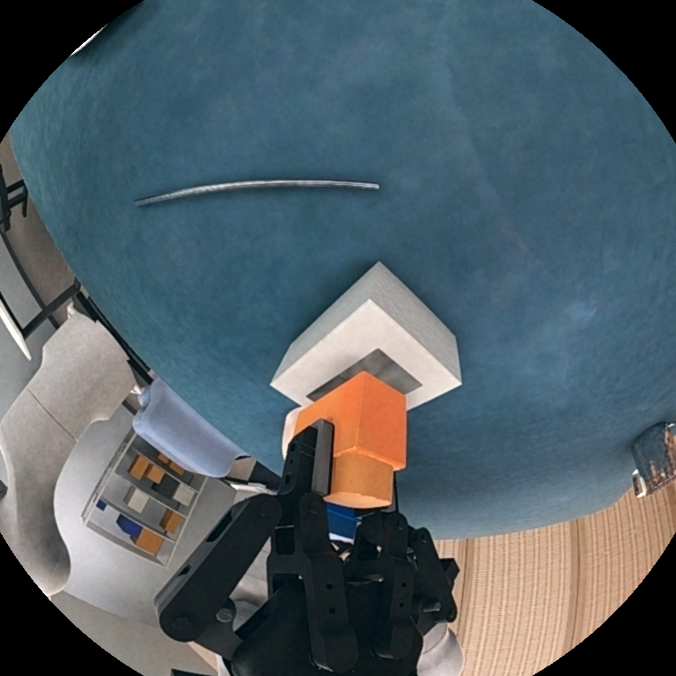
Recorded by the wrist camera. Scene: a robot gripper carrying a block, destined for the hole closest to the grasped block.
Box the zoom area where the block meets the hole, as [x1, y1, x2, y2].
[240, 310, 500, 570]
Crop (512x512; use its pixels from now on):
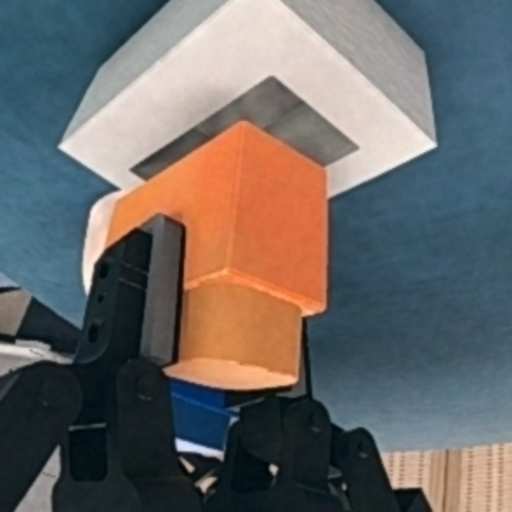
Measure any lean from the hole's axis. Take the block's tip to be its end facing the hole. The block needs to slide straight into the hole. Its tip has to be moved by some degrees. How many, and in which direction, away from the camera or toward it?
3 degrees, away from the camera.
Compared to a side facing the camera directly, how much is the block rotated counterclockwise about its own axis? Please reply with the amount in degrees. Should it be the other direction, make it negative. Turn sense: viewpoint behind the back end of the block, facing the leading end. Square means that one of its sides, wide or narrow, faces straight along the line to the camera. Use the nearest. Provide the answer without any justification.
-35
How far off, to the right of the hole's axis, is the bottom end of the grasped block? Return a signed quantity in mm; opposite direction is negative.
-4.5
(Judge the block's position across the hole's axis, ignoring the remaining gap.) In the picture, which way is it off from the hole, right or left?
left
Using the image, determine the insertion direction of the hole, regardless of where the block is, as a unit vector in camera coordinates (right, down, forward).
[0.23, -0.64, 0.74]
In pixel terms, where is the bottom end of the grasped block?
[212, 189]
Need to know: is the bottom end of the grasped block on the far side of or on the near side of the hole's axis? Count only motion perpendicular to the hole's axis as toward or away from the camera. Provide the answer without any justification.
Far side
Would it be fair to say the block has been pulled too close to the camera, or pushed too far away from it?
pushed
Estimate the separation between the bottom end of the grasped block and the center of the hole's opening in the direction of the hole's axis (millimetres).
9.7
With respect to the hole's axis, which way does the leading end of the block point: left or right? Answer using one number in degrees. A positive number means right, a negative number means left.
-5
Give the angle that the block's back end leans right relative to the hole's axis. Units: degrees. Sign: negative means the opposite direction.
5
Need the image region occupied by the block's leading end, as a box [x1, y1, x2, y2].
[114, 119, 328, 237]
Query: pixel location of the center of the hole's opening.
[234, 161]
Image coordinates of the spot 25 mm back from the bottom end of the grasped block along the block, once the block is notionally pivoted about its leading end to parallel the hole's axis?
[192, 263]
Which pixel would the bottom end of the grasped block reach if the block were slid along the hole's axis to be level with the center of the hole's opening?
[218, 163]
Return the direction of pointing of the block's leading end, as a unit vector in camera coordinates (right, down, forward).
[0.14, -0.69, 0.71]
